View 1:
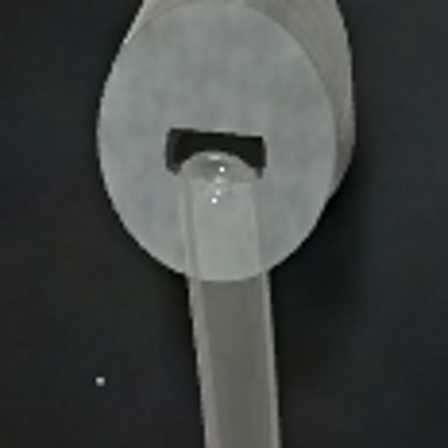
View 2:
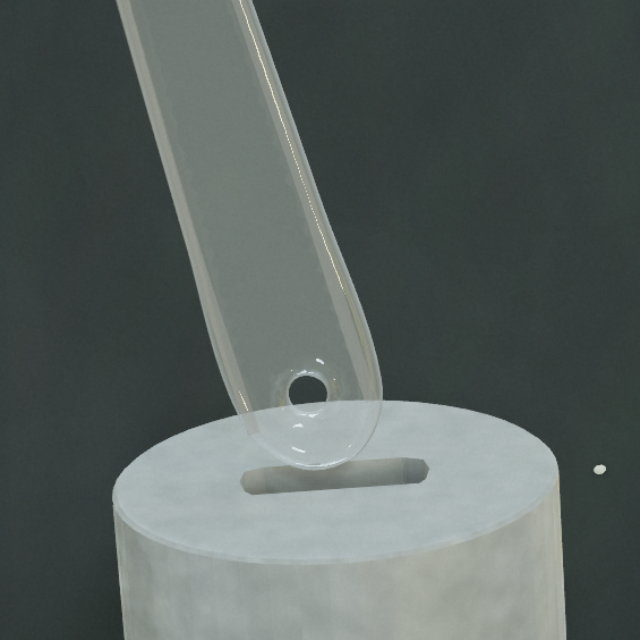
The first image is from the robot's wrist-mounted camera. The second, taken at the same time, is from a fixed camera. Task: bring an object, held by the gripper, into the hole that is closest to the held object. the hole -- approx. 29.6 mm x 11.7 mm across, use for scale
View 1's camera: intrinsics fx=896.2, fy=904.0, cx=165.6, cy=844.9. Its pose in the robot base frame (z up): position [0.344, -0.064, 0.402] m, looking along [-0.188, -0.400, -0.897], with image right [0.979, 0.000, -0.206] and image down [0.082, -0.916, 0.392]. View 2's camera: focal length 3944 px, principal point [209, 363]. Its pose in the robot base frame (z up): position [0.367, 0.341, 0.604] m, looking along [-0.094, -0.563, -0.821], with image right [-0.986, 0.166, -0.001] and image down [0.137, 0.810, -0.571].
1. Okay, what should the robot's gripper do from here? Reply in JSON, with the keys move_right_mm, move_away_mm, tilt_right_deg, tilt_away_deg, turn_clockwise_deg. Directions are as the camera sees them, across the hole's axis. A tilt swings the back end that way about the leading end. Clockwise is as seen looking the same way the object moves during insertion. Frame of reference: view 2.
{"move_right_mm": 0.1, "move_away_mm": 0.1, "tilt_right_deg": 14, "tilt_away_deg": -5, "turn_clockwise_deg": -5}
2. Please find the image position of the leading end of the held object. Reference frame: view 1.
[214, 158]
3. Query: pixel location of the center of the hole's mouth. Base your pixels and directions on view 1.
[214, 156]
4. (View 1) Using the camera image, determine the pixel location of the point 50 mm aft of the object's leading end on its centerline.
[227, 272]
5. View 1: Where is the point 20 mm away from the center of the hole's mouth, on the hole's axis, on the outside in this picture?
[203, 191]
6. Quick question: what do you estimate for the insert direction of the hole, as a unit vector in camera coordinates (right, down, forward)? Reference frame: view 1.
[0.19, -0.85, 0.48]
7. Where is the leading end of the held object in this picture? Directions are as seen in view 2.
[333, 467]
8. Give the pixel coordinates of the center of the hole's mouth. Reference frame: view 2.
[334, 475]
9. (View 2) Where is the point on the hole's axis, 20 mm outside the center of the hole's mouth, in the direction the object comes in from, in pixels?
[326, 354]
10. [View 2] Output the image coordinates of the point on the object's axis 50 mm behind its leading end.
[235, 165]
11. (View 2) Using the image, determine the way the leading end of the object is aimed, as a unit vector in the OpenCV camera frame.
[0.31, 0.92, 0.23]
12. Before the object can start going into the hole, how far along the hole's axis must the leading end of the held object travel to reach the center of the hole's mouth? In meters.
0.0015 m
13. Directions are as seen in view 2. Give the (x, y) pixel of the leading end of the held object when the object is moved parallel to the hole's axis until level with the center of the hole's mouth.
[333, 475]
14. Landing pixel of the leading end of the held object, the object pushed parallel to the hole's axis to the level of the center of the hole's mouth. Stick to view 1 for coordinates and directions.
[215, 156]
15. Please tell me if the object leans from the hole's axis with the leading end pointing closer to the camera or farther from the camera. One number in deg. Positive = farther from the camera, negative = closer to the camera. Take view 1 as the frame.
-1
